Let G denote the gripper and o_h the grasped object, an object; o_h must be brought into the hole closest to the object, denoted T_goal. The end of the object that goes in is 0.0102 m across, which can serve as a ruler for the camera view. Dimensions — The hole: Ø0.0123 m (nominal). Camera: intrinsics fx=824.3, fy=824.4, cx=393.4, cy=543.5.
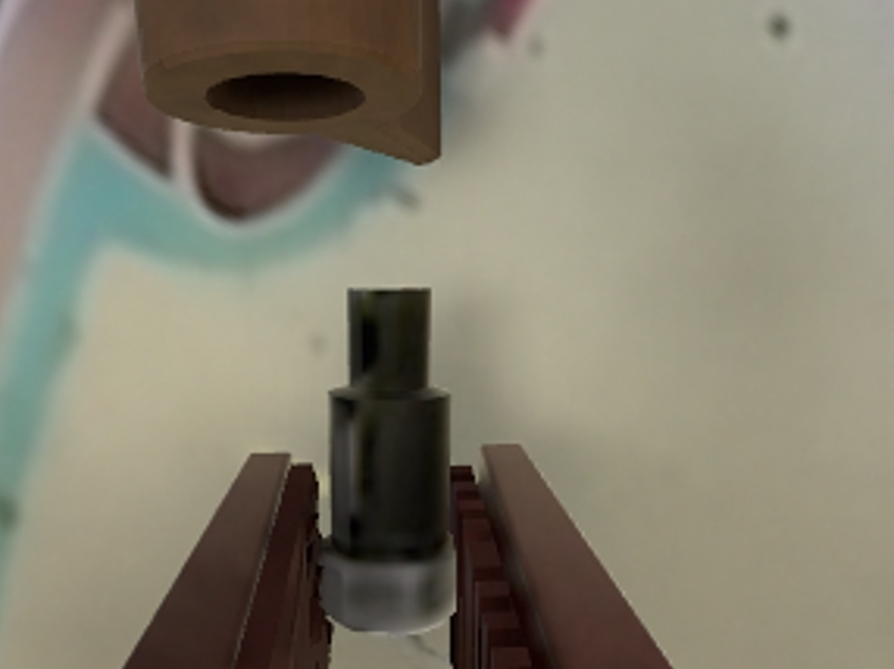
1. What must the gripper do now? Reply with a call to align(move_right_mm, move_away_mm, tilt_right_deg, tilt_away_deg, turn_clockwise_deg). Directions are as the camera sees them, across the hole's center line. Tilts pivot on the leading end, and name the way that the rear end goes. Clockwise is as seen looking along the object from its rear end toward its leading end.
align(-7.5, 2.2, 1, -6, 0)
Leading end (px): (389, 288)
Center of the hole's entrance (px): (285, 99)
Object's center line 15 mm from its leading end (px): (390, 472)
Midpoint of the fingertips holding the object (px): (389, 561)
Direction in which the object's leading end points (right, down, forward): [0.00, -0.95, -0.32]
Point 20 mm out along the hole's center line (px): (300, 362)
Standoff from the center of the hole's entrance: 14 mm
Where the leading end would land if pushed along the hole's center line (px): (383, 88)
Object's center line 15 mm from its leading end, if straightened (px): (395, 475)
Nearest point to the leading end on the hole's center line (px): (296, 292)
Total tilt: 6°
